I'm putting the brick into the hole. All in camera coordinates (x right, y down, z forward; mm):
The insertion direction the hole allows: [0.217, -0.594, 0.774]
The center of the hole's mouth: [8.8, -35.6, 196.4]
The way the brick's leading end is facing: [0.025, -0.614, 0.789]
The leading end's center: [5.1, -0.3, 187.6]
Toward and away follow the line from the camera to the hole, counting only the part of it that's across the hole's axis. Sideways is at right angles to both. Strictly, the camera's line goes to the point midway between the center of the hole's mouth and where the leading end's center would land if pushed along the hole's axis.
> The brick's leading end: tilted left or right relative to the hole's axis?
Left
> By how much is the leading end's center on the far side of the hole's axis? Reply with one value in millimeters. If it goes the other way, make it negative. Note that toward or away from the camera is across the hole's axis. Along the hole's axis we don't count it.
21
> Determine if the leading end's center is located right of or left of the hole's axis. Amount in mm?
Right, 9 mm
